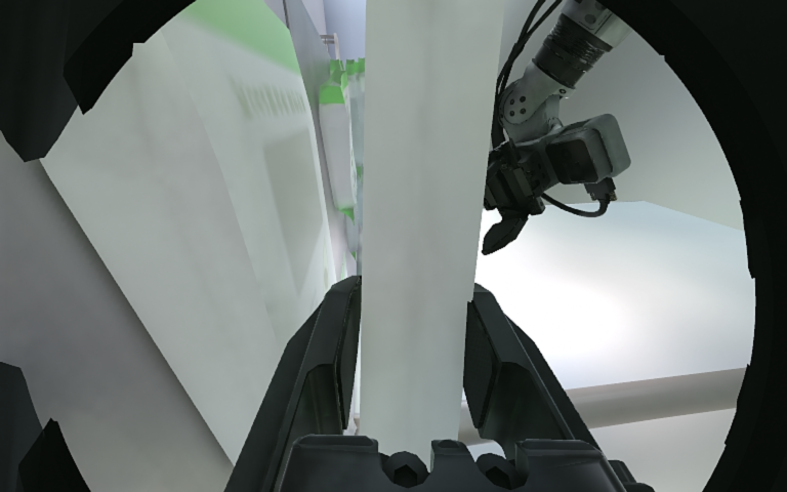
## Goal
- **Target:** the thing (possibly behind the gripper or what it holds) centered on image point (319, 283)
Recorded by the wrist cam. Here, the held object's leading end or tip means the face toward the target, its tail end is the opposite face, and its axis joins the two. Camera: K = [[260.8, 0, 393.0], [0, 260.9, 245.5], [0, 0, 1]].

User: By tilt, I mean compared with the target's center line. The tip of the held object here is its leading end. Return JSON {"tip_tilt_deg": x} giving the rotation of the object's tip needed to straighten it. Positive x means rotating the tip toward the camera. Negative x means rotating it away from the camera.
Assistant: {"tip_tilt_deg": 4}

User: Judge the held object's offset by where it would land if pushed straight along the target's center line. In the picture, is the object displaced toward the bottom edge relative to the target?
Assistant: No

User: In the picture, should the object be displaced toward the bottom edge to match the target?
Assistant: Yes

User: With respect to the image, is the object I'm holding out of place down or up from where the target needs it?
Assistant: up

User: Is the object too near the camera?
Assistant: Yes

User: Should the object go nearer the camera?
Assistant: No

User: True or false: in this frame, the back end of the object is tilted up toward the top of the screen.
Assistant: False
